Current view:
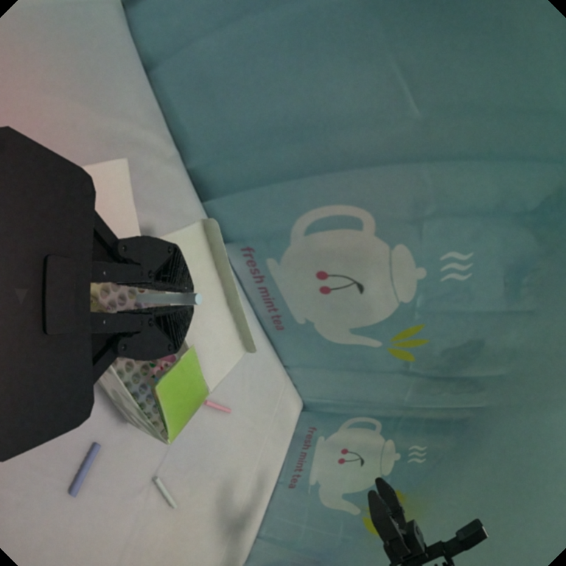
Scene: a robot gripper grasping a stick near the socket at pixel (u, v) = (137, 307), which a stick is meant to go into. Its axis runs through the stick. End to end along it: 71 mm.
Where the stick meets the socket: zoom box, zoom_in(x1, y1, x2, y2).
zoom_in(80, 250, 180, 350)
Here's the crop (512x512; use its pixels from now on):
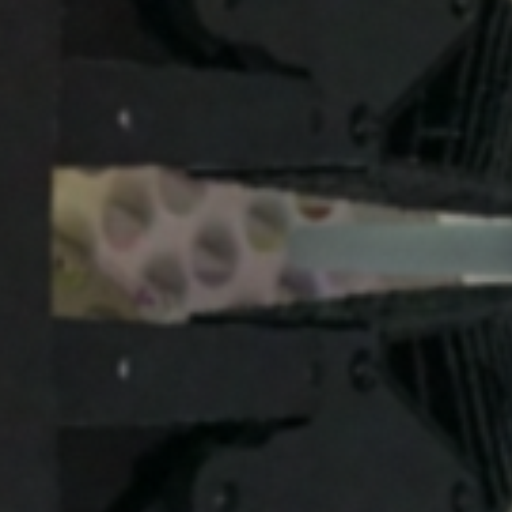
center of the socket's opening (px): [295, 296]
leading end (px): [301, 247]
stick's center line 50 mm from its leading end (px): [505, 250]
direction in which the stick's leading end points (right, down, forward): [-0.94, 0.03, 0.34]
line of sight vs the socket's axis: 34°
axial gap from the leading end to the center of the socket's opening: 2 mm
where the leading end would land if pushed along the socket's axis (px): [294, 247]

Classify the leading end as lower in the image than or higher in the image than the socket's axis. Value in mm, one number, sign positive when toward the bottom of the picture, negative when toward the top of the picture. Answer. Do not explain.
-9

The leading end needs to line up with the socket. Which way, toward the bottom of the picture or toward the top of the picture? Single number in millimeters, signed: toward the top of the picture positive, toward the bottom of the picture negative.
-9

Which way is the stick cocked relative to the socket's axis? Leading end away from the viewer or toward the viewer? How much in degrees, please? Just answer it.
toward, 5°

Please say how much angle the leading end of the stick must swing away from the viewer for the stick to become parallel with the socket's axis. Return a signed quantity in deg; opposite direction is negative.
5
